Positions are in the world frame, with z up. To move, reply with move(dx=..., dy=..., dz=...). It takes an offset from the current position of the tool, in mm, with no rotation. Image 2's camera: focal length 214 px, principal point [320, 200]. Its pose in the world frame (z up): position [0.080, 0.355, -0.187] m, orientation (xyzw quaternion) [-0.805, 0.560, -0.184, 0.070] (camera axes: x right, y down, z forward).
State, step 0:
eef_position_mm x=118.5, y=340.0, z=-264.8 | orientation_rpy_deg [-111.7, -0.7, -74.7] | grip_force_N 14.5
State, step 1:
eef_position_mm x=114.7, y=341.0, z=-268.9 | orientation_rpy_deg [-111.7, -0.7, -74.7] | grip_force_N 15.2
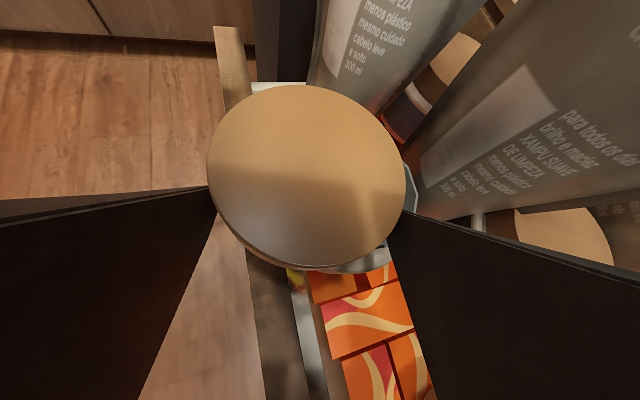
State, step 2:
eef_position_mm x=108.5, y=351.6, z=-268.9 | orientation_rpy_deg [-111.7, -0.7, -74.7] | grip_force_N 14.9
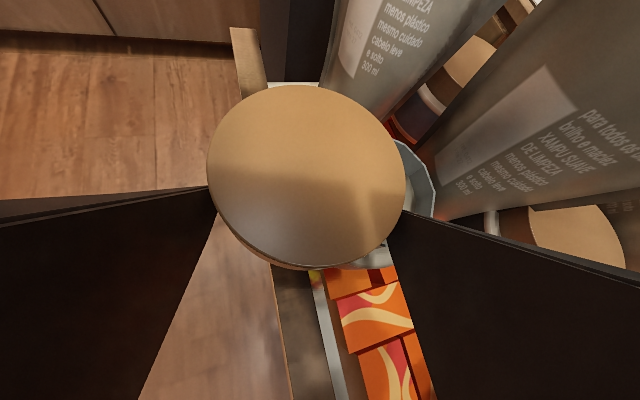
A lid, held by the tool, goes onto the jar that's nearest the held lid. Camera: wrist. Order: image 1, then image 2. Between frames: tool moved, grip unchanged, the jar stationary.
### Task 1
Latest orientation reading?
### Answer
[-111.7, -0.7, -74.7]

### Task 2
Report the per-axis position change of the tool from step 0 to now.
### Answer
x=-10.0, y=11.6, z=-4.1
